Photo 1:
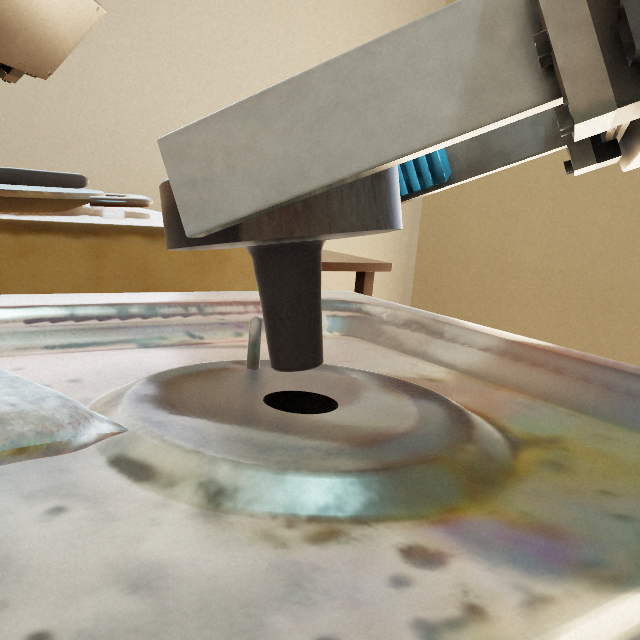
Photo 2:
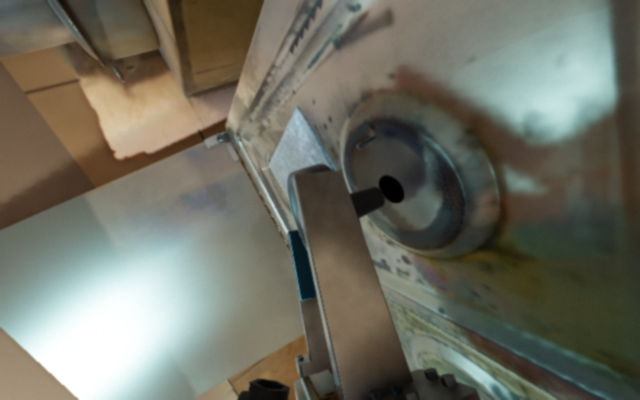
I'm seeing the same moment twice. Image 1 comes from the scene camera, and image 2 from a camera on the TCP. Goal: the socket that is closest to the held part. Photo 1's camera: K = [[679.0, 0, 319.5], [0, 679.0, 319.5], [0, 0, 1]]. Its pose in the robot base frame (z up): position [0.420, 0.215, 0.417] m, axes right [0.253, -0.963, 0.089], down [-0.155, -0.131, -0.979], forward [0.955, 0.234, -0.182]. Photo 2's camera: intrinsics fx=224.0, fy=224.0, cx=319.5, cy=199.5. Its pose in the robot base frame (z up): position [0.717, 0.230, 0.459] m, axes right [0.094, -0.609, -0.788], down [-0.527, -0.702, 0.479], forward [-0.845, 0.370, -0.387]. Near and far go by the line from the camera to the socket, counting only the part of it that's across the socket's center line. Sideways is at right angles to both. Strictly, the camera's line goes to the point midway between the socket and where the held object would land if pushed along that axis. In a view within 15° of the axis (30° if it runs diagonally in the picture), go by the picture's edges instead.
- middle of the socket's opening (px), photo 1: (300, 401)
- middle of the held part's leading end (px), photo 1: (297, 367)
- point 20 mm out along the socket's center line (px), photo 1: (306, 332)
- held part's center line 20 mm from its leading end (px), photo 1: (290, 295)
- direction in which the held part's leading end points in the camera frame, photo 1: [0.09, 0.99, 0.11]
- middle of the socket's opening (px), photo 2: (390, 189)
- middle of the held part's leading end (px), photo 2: (378, 196)
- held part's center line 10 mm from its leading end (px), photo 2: (365, 201)
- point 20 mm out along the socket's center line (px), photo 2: (370, 203)
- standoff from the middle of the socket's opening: 10.3 mm
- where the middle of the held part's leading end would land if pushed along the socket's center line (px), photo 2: (388, 189)
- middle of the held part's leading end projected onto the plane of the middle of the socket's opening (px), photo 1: (294, 402)
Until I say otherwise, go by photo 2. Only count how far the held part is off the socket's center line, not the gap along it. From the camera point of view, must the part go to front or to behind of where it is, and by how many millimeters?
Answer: To front, 2.1 mm
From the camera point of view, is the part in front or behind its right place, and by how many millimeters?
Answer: Behind, 2.1 mm
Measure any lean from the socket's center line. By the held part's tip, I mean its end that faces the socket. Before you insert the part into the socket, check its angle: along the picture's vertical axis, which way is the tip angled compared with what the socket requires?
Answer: Down
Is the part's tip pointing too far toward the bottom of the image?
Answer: Yes
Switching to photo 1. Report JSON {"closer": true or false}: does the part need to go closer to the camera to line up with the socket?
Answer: {"closer": false}
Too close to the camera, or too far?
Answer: Too close.
